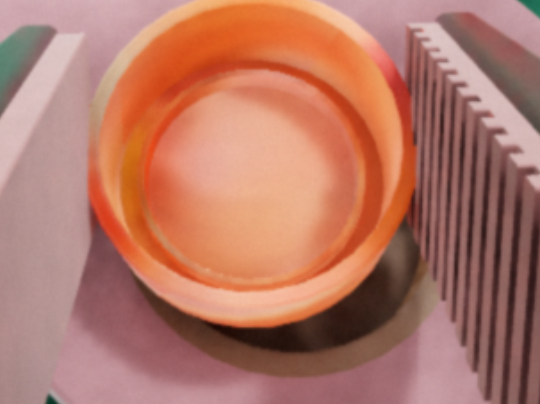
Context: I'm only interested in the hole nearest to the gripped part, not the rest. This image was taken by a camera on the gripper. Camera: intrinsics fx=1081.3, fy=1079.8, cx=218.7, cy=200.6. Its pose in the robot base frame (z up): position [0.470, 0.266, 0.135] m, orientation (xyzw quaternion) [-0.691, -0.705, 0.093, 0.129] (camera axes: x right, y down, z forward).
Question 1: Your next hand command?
Tilt the gripped part's back end 3° right, pivoting on its bottom. Move the gripped part 4.9 mm right. Then push it straight in.

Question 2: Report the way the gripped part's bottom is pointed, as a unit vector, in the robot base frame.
[-0.01, 0.06, -1.00]

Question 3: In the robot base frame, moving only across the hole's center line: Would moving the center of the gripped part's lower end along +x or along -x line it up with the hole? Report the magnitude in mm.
0.9 mm +x

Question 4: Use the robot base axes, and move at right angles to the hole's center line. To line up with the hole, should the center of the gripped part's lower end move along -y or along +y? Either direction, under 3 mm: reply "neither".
+y

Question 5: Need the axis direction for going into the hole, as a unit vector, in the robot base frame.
[0.00, 0.00, -1.00]
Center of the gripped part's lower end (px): [251, 185]
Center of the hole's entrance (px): [291, 202]
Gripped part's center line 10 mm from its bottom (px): [253, 154]
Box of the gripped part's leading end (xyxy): [105, 52, 396, 329]
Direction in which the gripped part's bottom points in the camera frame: [0.00, 0.30, 0.95]
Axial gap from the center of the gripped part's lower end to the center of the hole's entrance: 2.9 mm
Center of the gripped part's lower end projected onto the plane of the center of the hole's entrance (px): [249, 193]
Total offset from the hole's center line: 4.9 mm
